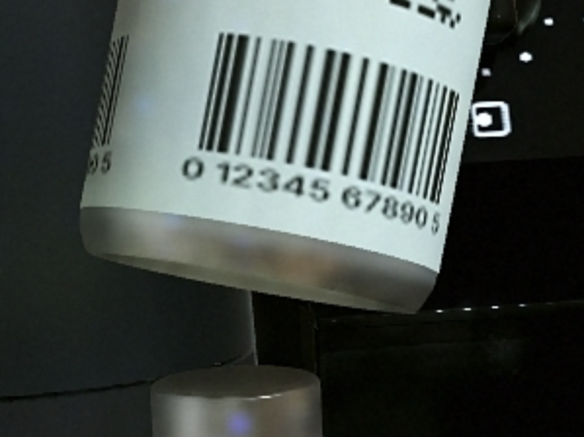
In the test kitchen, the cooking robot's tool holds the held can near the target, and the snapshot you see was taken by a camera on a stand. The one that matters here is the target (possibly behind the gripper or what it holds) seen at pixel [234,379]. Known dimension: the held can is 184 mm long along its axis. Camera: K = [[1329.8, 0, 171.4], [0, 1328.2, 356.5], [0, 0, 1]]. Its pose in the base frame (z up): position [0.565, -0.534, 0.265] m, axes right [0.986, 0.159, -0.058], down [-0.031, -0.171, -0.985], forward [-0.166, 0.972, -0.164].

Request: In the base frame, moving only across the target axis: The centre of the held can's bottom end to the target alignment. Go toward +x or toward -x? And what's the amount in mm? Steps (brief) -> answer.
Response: Move to the right ≈ -3.0 mm, along [0.99, 0.11, 0.00]
Move further from the camera ≈ 5.3 mm, along [-0.11, 0.99, 0.00]
x: -3.0 × 0.99 + 5.3 × -0.11 = -3.6 mm
=> -x, 3.6 mm
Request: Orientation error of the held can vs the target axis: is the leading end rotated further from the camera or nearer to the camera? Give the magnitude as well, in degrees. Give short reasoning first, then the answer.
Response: If it were straight, the held can would be seen about 84° from end-on
It's seen about 93° from end-on
Its top leans 93 - 84 = 9° further from the camera, so its leading end points nearer to the camera
=> nearer, 9 degrees
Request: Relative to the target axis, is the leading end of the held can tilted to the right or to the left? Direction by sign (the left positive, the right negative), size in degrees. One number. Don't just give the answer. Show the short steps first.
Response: Leading end at (250, 283)
30 mm back along its center line: (287, 82)
If it were straight, that would be at (239, 75)
The difference has a component of 48.3 px to the right
At about 6.92 px/mm, that's 48.3 / 6.92 = 7.0 mm
Its top leans asin(7.0 / 30) = 13° that way, so its leading end points to the left
=> 13
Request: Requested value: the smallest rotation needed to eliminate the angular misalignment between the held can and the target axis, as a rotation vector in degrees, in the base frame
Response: [10, -12, 0]
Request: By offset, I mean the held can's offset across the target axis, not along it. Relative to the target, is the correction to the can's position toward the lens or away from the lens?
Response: Away from the lens
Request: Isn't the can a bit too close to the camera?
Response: Yes
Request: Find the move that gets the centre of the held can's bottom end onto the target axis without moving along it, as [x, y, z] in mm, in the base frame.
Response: [-3.6, 5.0, 0.0]
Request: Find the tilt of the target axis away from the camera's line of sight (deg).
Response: 79 degrees
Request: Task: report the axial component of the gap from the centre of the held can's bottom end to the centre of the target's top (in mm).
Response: 15.2 mm
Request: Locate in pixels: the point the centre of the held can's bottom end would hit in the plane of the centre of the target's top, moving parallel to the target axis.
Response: (255, 384)
